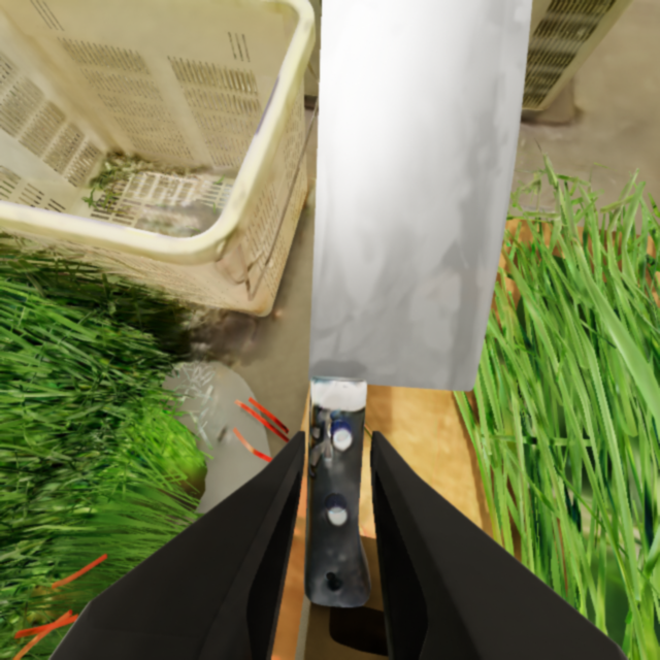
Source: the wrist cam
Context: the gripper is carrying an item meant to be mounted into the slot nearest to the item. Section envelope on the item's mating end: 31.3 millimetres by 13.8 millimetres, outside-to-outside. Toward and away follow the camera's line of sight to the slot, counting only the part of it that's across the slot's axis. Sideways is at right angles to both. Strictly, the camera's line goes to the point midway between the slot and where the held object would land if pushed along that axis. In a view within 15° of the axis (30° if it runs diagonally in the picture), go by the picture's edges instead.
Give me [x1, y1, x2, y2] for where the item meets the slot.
[160, 310, 510, 660]
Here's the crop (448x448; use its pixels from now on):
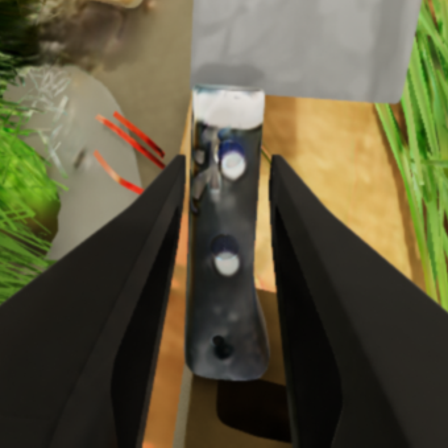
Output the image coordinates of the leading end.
[219, 366]
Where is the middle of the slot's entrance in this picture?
[264, 407]
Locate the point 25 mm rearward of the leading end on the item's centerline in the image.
[229, 305]
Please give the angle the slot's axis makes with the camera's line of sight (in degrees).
36°
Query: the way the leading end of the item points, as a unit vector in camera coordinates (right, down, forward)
[-0.14, 0.98, 0.13]
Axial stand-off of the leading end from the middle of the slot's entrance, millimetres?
1.4 mm
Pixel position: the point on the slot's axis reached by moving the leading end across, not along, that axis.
[265, 404]
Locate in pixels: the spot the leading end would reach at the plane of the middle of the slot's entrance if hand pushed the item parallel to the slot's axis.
[218, 369]
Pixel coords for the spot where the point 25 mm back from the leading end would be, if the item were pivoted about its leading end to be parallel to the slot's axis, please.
[233, 307]
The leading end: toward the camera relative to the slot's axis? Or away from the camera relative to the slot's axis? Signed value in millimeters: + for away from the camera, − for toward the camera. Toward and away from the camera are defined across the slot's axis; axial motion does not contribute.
2.2
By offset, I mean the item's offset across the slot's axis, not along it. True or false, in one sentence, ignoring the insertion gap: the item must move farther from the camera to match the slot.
False, it must not move farther from the camera.
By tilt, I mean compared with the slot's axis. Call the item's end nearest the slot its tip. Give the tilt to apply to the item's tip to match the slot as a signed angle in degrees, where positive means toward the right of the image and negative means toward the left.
-4°
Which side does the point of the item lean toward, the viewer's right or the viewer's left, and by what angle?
The viewer's right, 4°
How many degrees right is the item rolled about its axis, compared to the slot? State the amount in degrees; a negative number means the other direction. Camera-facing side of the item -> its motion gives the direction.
2
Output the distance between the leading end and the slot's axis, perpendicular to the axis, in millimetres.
17.7 mm
